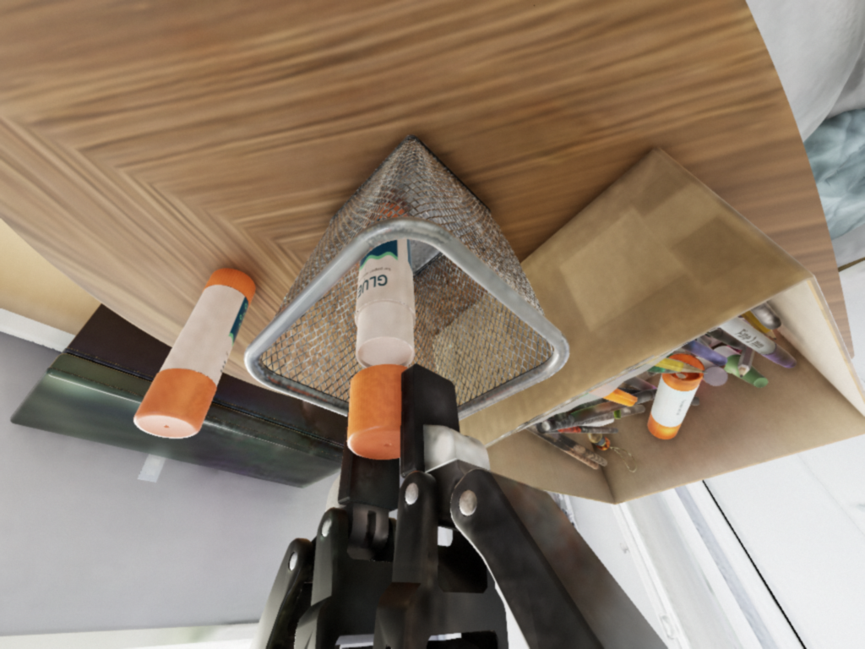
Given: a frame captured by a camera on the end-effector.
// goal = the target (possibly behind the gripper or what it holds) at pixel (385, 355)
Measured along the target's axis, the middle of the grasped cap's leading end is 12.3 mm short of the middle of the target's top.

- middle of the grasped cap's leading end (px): (387, 384)
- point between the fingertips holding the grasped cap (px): (400, 393)
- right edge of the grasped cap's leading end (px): (422, 383)
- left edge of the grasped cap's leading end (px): (350, 385)
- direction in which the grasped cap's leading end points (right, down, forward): [-0.09, -0.74, 0.66]
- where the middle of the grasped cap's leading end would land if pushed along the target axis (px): (387, 359)
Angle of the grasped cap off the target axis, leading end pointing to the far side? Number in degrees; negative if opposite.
-0.5
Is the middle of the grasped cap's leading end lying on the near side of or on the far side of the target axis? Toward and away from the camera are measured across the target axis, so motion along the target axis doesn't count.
far side
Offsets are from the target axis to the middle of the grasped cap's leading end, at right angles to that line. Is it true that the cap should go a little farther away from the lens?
No
